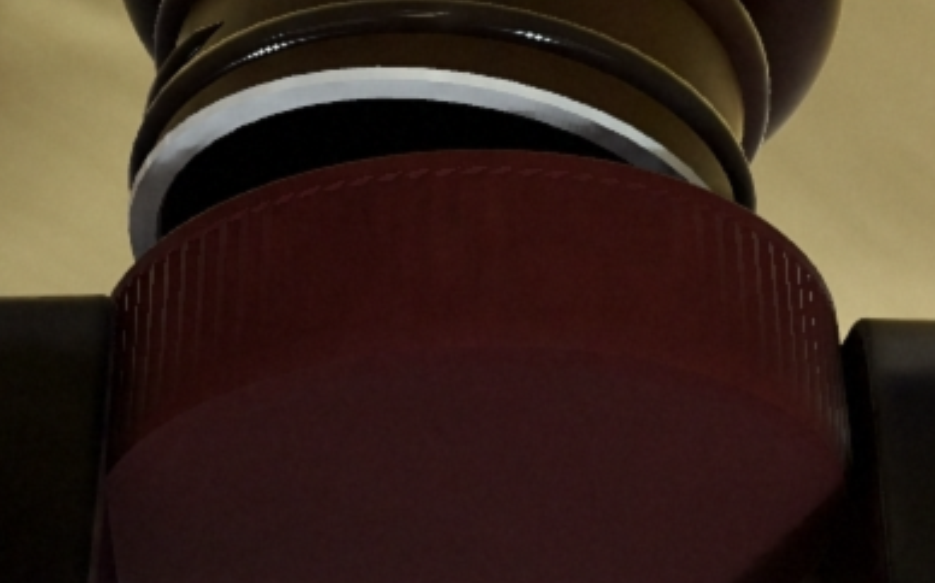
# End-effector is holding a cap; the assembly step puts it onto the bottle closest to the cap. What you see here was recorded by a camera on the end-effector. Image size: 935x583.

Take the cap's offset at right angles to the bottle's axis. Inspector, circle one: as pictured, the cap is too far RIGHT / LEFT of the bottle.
Right
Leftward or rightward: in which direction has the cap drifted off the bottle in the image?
Rightward
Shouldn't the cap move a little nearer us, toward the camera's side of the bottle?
Yes
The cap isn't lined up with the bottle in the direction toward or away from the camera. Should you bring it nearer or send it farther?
Nearer
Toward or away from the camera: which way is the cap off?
Away from the camera
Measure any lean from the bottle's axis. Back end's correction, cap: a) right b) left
b
